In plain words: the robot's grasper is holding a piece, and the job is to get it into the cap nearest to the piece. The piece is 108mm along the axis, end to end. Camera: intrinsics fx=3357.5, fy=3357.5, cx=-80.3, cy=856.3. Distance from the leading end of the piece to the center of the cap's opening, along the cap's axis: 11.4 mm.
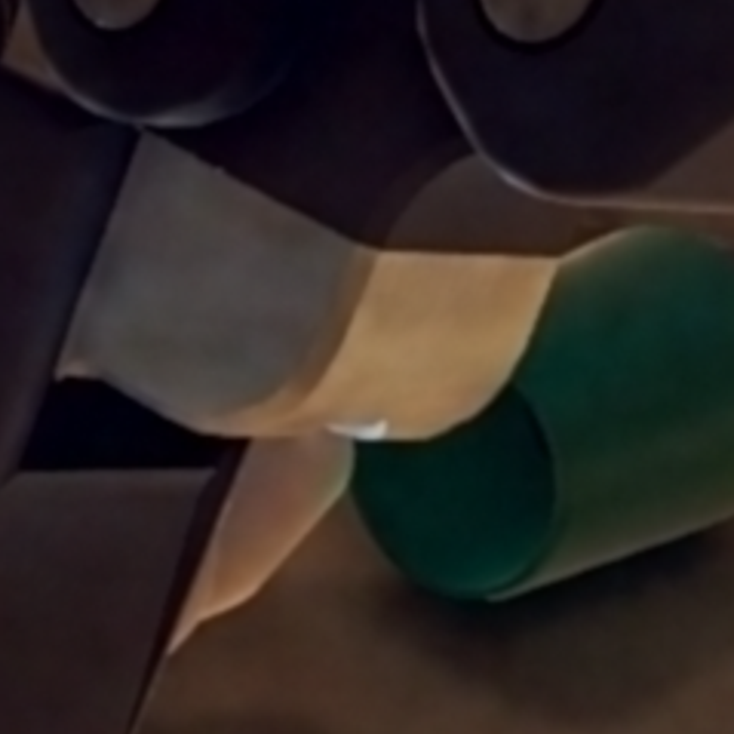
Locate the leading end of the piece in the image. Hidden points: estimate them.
(297, 440)
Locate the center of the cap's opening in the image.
(450, 469)
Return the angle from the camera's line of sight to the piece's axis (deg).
42°
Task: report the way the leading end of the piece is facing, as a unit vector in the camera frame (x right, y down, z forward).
[0.70, -0.32, 0.64]
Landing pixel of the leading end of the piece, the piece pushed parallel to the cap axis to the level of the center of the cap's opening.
(418, 391)
